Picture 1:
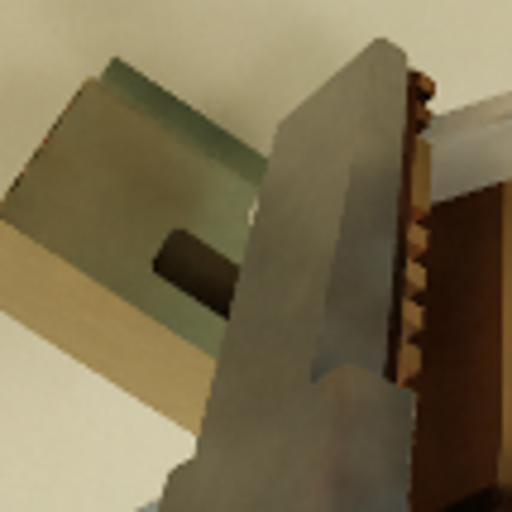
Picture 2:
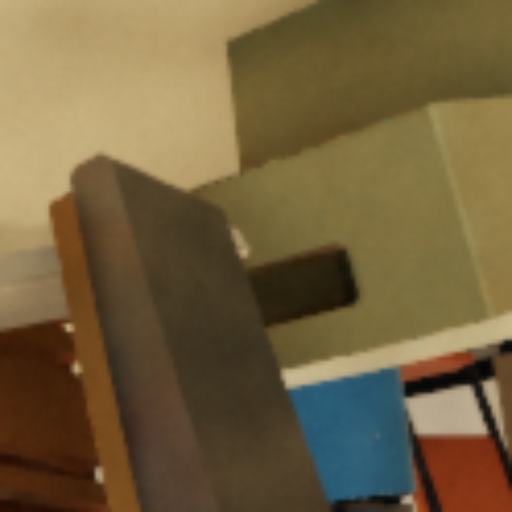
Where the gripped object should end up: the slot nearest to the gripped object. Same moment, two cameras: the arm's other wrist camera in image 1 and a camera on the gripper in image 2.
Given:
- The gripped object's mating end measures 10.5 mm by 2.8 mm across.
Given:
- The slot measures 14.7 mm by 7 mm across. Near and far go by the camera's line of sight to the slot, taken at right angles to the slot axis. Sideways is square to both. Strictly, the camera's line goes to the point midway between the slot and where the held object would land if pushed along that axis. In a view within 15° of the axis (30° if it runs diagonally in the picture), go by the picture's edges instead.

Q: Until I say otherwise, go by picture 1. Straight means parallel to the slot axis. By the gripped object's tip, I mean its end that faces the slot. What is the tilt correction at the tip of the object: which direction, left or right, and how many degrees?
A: Right, 9°
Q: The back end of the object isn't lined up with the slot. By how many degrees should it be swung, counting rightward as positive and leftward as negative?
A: -9°
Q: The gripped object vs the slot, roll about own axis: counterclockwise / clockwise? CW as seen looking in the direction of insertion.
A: counterclockwise
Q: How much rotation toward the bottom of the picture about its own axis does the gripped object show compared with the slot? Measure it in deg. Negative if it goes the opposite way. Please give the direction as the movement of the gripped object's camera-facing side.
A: 18
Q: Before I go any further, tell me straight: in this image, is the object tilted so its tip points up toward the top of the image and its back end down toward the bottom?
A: Yes
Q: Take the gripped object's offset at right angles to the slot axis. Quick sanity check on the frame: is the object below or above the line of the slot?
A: Above
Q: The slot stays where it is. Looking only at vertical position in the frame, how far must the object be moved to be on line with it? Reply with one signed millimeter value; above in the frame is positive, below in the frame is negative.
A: -4.4 mm
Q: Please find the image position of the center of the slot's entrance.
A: (212, 279)
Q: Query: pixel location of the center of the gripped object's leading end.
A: (260, 223)
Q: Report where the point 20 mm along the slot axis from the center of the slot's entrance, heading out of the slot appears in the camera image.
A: (272, 227)
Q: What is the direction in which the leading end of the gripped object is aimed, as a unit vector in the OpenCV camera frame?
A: [-0.49, 0.22, 0.84]
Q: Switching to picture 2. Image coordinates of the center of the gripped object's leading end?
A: (234, 249)
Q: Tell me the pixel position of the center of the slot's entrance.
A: (296, 286)
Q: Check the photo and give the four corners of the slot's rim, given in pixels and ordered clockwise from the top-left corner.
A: (236, 271), (343, 239), (361, 302), (252, 331)
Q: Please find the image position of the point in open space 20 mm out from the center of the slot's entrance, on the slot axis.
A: (174, 313)
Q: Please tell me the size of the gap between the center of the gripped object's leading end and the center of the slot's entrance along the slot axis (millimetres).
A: 9.1
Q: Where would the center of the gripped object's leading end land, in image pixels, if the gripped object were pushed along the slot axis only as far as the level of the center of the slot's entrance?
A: (287, 240)
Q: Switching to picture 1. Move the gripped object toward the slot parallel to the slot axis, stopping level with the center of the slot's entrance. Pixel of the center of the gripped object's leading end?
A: (234, 247)
